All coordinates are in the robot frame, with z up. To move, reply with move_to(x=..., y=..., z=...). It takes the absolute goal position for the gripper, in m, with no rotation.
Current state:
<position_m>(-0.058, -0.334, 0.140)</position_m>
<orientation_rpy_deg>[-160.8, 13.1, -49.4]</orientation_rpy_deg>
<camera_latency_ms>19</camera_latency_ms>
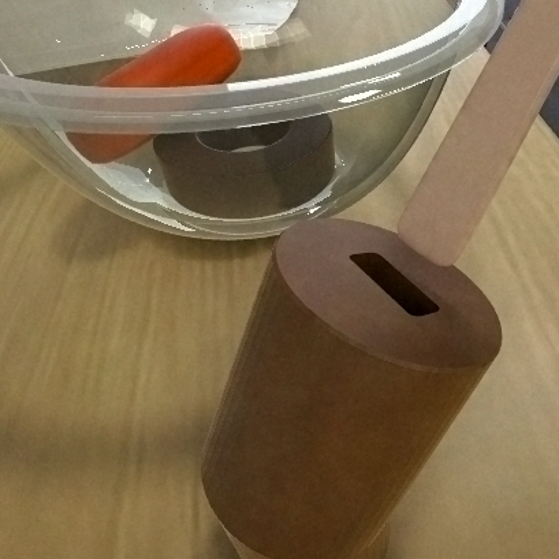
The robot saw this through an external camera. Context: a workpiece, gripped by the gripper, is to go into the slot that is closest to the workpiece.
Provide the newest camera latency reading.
19 ms
